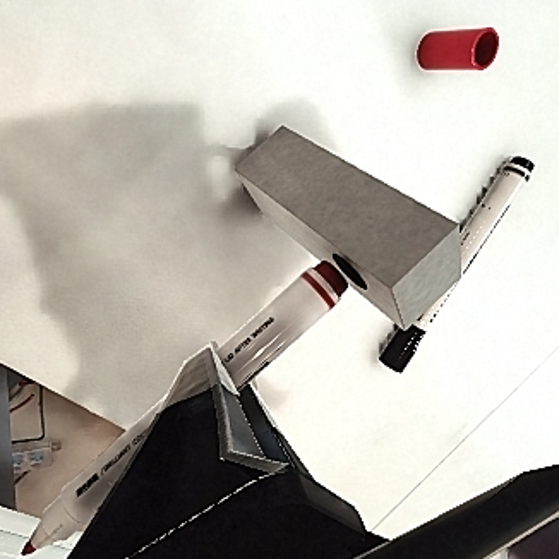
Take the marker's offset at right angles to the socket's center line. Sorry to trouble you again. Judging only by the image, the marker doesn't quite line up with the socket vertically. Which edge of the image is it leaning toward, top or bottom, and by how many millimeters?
Top, 2.2 mm
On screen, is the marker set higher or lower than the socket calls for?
higher
